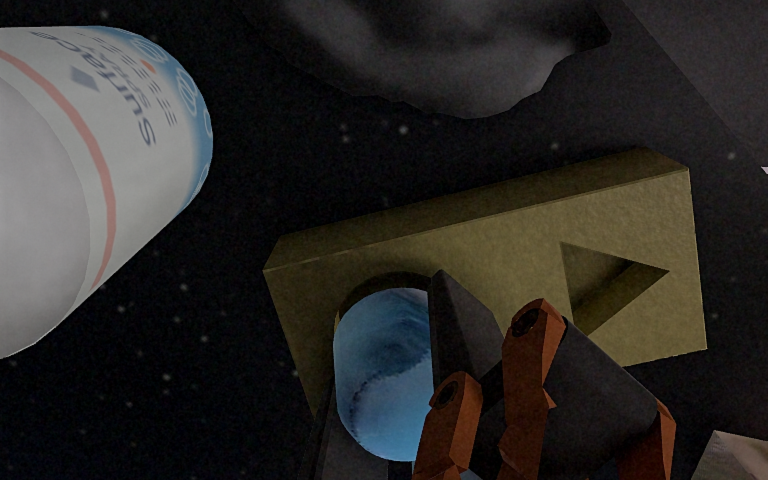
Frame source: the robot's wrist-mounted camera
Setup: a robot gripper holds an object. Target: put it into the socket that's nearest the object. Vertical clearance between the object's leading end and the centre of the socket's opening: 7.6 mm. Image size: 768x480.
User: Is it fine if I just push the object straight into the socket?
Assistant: Not yet. Swing the object's tail end 6° left and 7° towards the camera, pivoting on its leading end. Then slide it straight in.
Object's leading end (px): (398,343)
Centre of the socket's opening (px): (399,332)
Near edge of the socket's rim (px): (398,271)
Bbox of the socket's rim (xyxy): [334, 271, 465, 388]
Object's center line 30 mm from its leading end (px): (412,412)
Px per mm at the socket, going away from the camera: 2.9
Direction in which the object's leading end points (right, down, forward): [-0.10, -0.44, 0.89]
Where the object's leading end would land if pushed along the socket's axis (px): (397,332)
